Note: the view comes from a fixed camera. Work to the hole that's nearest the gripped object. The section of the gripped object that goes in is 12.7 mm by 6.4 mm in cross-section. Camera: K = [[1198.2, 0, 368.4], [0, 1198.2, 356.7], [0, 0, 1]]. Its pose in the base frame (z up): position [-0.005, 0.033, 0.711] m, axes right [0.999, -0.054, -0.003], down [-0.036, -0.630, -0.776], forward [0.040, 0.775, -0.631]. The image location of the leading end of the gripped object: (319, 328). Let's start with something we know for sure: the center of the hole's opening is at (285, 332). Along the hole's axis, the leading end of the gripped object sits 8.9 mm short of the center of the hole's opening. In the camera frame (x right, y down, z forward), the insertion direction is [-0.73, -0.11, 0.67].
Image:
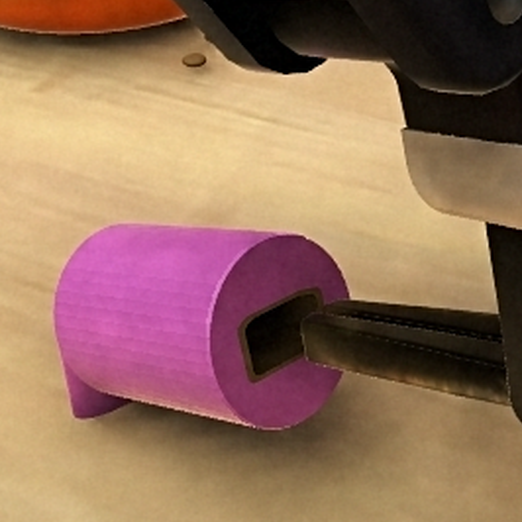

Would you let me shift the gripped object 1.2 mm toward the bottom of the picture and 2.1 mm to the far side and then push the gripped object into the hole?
Not yet. Twist the gripped object 2 deg counterclockwise, as seen from its tail end. Then make that move, and push it straight in.

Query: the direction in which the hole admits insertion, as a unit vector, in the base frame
[-0.70, 0.63, -0.34]

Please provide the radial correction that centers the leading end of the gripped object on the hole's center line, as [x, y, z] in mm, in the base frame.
[1.3, 0.3, -2.1]

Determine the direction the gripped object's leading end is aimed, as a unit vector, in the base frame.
[-0.70, 0.63, -0.32]
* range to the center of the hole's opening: 17.3 cm
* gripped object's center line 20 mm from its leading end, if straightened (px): (430, 343)
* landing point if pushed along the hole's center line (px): (275, 322)
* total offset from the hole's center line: 2.5 mm
